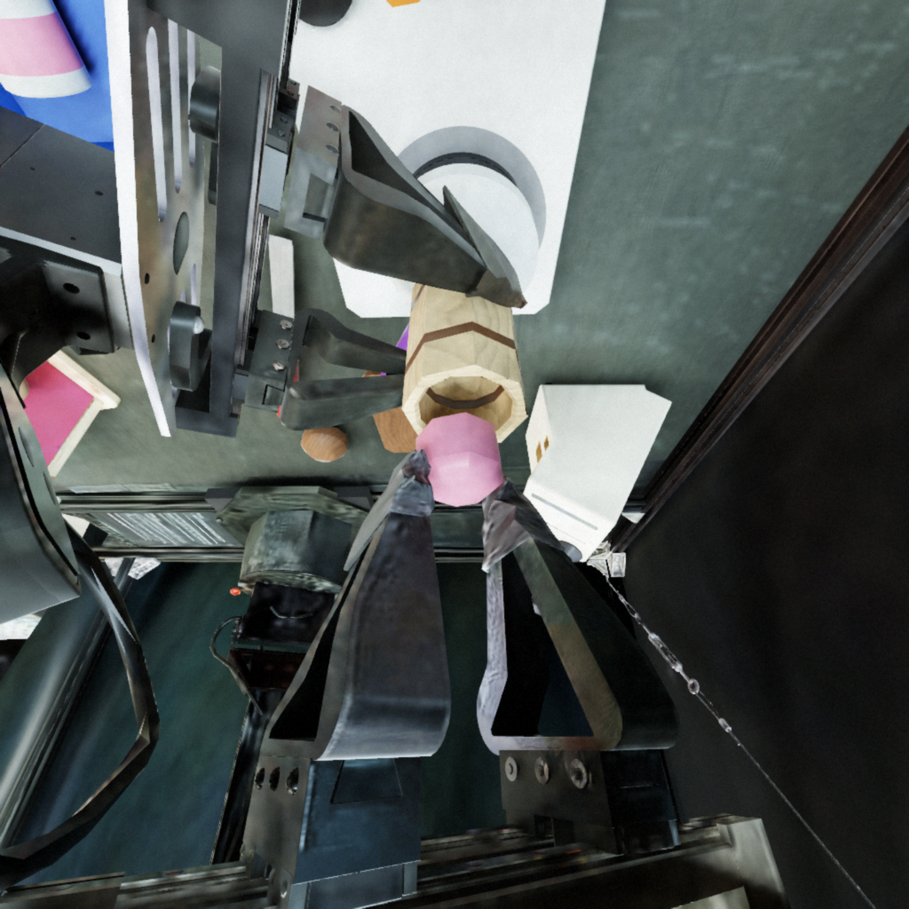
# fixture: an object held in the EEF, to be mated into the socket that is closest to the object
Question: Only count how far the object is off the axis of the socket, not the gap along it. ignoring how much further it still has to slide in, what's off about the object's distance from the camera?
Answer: it's too far
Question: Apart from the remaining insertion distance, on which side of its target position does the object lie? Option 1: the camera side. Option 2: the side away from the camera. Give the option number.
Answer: 2
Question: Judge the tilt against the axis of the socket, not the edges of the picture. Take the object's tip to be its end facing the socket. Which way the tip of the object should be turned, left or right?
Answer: It should be turned to the right.
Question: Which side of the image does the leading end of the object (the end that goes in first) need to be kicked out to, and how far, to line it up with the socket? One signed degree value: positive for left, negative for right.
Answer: -3°
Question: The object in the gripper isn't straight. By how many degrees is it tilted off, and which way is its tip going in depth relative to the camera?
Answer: 3°, tip away from the camera
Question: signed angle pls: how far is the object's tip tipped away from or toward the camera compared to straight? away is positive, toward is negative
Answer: +3°
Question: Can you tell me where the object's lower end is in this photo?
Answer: (457,431)
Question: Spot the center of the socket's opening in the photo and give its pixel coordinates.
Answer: (466,412)
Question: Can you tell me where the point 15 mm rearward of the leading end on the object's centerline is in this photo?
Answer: (459,465)
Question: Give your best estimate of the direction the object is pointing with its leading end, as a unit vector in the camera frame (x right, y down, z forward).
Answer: [-0.06, -0.79, 0.62]
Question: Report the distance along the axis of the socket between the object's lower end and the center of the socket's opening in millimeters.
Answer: 5.9 mm
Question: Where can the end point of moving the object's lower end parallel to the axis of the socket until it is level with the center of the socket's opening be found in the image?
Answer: (456,419)
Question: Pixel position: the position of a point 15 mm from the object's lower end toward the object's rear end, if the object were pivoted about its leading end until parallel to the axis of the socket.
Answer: (457,466)
